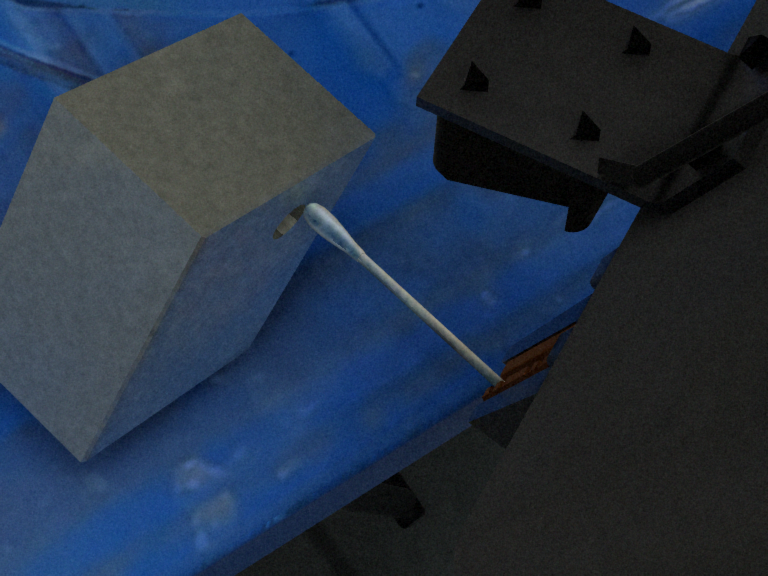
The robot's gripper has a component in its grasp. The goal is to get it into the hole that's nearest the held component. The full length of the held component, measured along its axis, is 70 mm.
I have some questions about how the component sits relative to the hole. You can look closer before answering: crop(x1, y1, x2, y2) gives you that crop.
crop(230, 120, 420, 310)
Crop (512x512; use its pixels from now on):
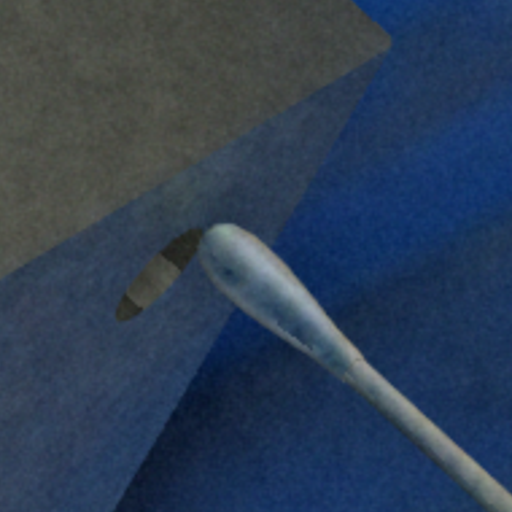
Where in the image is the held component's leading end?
[206, 234]
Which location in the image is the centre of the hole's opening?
[158, 275]
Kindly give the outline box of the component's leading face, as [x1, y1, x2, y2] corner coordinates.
[186, 213, 226, 256]
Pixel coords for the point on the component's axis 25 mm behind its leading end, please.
[455, 461]
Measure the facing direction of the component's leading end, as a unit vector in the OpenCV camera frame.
[-0.70, -0.64, 0.31]
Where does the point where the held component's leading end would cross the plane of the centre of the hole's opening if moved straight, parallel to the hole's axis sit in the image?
[194, 223]
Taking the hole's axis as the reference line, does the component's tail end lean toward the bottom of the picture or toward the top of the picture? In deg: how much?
Up, 0.2°
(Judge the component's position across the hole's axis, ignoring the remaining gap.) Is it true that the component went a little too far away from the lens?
No
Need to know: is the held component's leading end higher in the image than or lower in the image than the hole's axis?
Higher
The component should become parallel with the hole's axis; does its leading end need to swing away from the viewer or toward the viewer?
Toward
